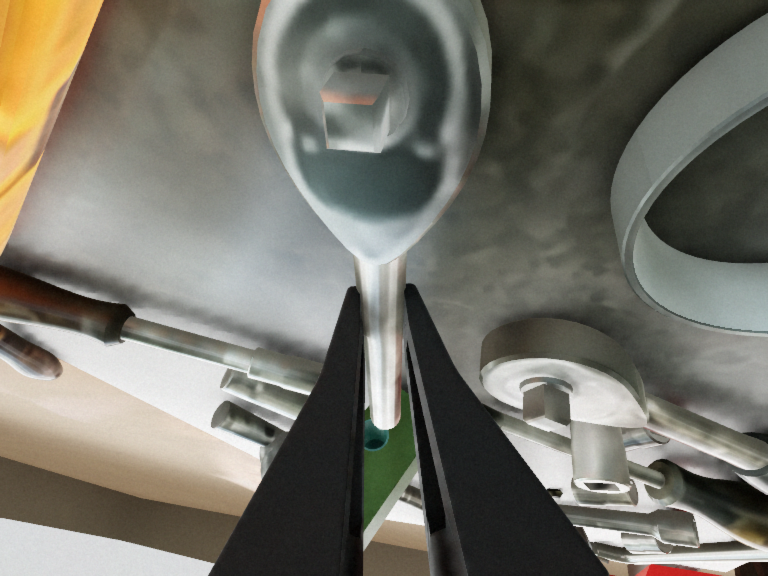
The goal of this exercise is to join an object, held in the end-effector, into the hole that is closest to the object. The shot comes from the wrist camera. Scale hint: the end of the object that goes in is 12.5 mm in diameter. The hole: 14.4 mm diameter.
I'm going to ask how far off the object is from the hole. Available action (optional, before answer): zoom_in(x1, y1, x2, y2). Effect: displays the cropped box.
zoom_in(320, 380, 460, 520)
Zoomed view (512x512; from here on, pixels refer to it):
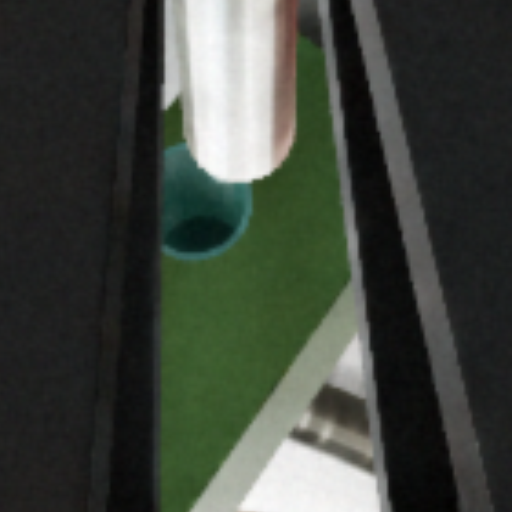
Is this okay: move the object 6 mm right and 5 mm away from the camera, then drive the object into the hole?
Not yet. That move goes the wrong way. Tilt the object's rear end 6 degrees toward the camera, pivoting on its leading end. Move the object 6 mm left and 5 mm away from the camera. Then push it straight in.
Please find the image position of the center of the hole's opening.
(194, 199)
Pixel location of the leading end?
(239, 133)
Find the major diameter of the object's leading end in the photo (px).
109
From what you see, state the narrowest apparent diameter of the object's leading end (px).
103
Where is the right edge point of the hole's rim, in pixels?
(246, 194)
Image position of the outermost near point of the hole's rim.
(198, 253)
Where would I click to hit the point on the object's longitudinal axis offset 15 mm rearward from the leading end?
(237, 72)
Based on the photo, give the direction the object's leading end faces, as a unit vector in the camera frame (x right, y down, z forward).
[0.02, 0.67, 0.74]
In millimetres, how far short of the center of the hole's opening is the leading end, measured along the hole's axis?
41 mm
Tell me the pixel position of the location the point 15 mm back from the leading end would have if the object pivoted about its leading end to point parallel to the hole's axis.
(237, 86)
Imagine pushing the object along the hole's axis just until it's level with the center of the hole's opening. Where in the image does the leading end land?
(244, 233)
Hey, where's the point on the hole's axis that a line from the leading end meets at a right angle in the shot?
(180, 95)
